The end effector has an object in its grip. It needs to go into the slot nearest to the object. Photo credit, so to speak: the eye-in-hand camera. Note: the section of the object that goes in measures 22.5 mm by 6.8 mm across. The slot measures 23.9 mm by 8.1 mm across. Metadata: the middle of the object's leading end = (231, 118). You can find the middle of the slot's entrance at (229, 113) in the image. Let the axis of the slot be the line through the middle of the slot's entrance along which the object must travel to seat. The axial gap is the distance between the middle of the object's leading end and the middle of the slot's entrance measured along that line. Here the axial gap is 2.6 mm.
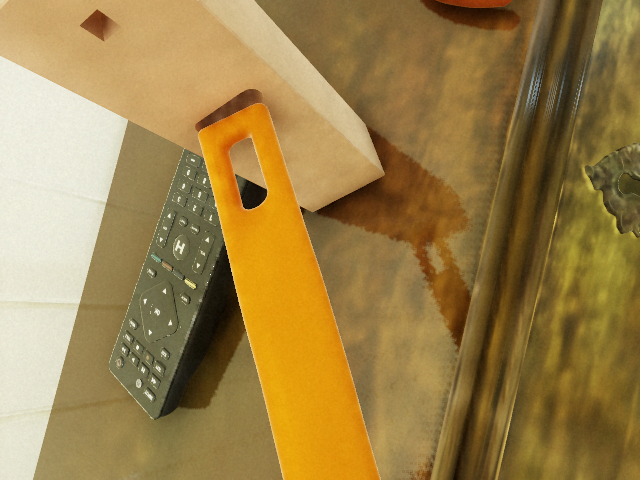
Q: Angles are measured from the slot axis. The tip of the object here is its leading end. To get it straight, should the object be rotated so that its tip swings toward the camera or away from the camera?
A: Toward the camera
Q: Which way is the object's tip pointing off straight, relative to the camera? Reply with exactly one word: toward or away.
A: away
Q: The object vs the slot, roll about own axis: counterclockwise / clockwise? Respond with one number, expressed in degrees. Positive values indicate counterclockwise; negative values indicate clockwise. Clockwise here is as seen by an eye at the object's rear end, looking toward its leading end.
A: -12.6
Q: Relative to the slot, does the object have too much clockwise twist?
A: Yes.
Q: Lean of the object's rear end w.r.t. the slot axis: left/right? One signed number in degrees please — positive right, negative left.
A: 1.1
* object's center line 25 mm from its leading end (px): (251, 189)
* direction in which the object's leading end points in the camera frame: [-0.30, -0.87, 0.38]
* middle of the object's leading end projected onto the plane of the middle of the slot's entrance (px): (229, 111)
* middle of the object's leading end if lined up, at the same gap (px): (231, 120)
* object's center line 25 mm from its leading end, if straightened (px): (250, 191)
